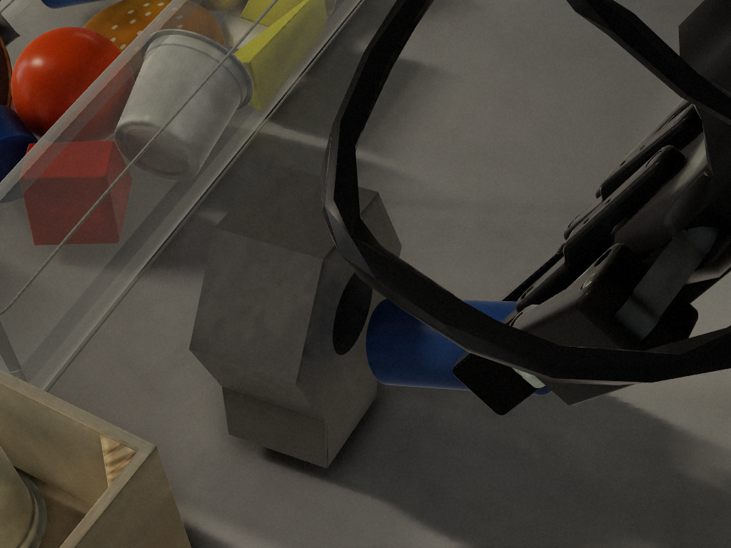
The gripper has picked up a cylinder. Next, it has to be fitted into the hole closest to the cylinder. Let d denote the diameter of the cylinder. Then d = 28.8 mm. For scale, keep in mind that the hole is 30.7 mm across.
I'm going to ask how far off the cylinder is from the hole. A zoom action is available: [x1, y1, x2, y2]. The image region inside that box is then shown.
[280, 230, 470, 420]
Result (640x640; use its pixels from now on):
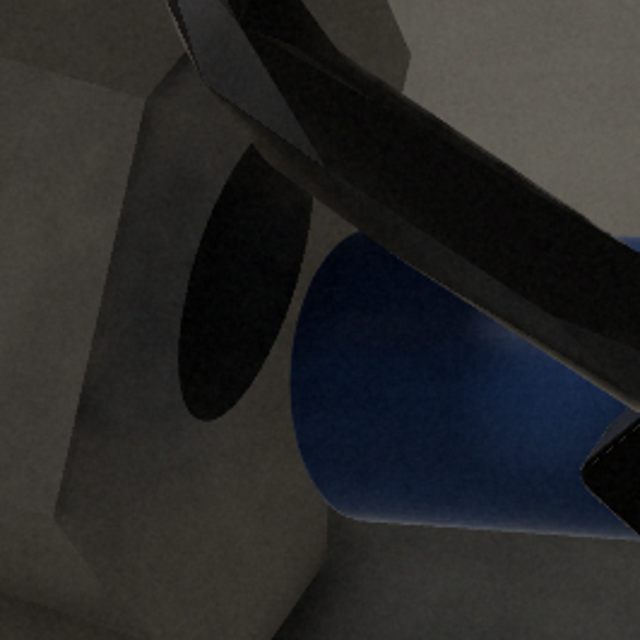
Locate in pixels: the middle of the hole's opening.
(247, 271)
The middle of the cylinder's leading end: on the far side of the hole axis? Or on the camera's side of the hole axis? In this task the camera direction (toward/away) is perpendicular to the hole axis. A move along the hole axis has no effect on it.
far side
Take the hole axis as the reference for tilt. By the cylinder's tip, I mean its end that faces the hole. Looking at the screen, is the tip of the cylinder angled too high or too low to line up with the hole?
Too low
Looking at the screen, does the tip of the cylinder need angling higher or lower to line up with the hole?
Higher
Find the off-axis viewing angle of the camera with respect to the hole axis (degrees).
70.5
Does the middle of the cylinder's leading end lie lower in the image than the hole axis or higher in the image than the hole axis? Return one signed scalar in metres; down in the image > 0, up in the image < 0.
+0.0063
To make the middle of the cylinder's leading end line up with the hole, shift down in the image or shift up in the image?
up
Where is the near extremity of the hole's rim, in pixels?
(196, 254)
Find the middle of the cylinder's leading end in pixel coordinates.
(361, 373)
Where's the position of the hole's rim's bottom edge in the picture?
(201, 420)
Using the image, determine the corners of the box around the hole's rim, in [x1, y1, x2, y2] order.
[178, 122, 313, 421]
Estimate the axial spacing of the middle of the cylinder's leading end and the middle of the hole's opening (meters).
0.0134
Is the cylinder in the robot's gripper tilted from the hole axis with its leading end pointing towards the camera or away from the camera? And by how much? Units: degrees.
13.4° away
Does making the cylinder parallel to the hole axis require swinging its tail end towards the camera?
no
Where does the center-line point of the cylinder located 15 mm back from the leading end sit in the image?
(495, 380)
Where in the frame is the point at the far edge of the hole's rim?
(295, 287)
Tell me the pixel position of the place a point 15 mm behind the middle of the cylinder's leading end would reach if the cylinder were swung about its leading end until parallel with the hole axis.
(502, 416)
